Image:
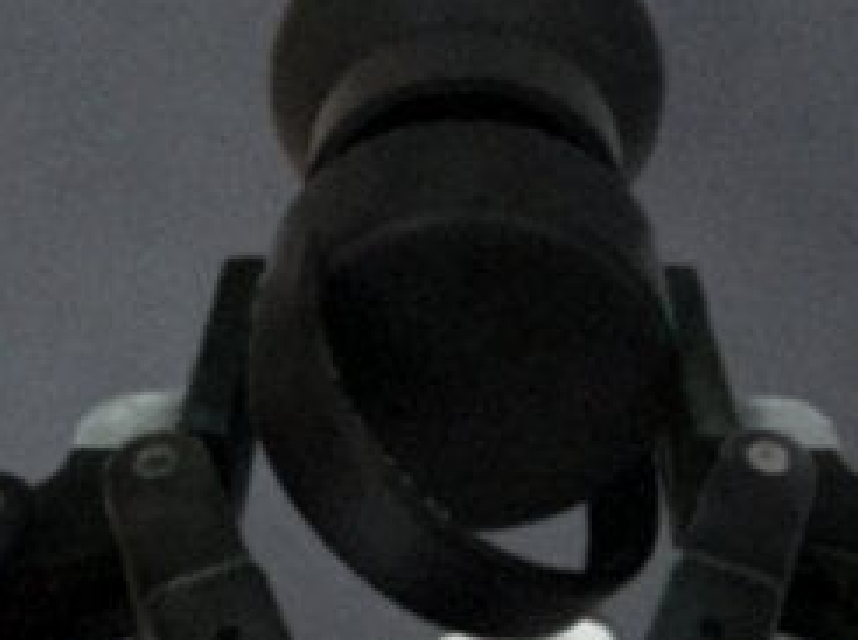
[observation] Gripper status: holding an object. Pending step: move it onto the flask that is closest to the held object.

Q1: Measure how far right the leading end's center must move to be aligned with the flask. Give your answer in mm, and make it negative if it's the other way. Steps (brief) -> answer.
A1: Leading end at [466, 286], flask at [465, 217]
Gap along the axis ≈ 13.3 mm
Pushed straight on, it lands at [467, 234]
Its miss has a component of 2.4 px right
Scale that way ≈ 6.21 px/mm
Offset = 2.4 / 6.21 = 0.4 mm
So: -0.4
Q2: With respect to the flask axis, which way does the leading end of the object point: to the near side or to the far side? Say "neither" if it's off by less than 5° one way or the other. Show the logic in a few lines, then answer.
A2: Leading end at [466, 286]
50 mm back along its center line: [466, 546]
If it were straight, that would be at [461, 545]
The difference has a component of 1.0 px to the far side
At about 5.63 px/mm, that's 1.0 / 5.63 = 0.2 mm
Its back end leans asin(0.2 / 50) = 0° that way
So: neither
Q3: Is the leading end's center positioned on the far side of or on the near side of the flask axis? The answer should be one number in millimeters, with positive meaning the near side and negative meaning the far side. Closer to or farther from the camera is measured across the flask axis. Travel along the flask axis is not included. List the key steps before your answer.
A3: Leading end at [466, 286], flask at [465, 217]
Gap along the axis ≈ 13.3 mm
Pushed straight on, it lands at [467, 234]
Its miss has a component of 17.6 px to the far side
Scale that way ≈ 5.03 px/mm
Offset = 17.6 / 5.03 = 3.5 mm
So: -3.5
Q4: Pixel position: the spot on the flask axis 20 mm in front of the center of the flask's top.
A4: [463, 295]
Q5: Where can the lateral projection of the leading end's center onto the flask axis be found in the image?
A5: [464, 268]
